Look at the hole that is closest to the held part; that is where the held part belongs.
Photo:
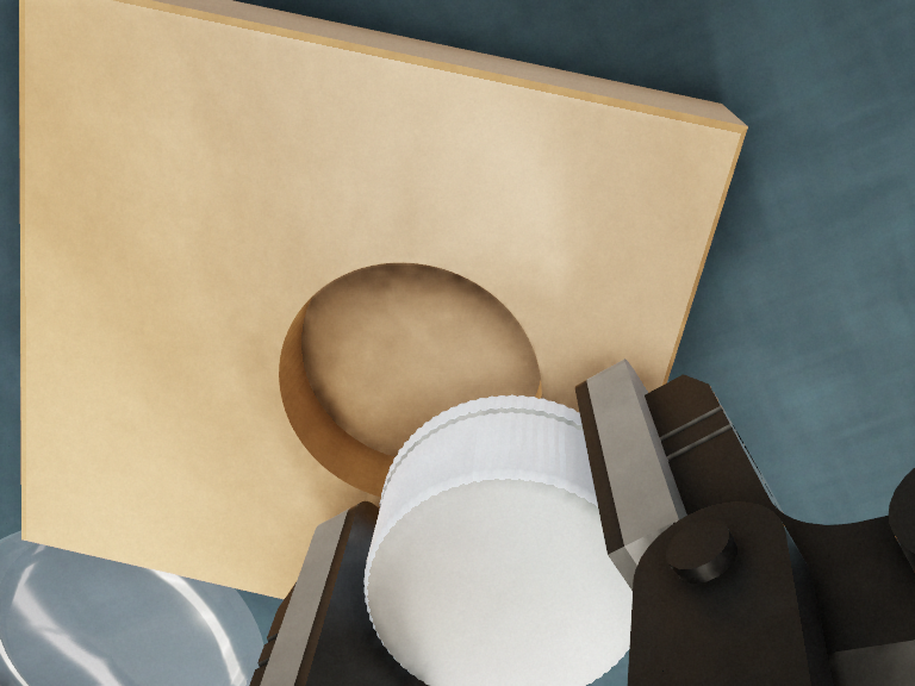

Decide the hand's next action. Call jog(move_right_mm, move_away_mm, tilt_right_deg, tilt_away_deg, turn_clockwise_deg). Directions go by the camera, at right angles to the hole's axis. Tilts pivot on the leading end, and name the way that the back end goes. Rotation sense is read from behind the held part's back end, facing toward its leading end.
jog(-15.8, -10.4, -4, 0, 0)
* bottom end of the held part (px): [509, 508]
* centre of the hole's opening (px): [408, 389]
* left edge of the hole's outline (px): [279, 360]
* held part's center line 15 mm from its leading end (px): [512, 583]
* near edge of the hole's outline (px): [431, 265]
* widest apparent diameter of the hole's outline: 265 px
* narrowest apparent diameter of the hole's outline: 235 px
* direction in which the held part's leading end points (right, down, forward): [0.04, -0.39, 0.92]
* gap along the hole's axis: 5.8 mm
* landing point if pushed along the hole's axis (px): [512, 484]
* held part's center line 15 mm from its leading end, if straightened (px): [502, 582]
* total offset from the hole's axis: 18.9 mm
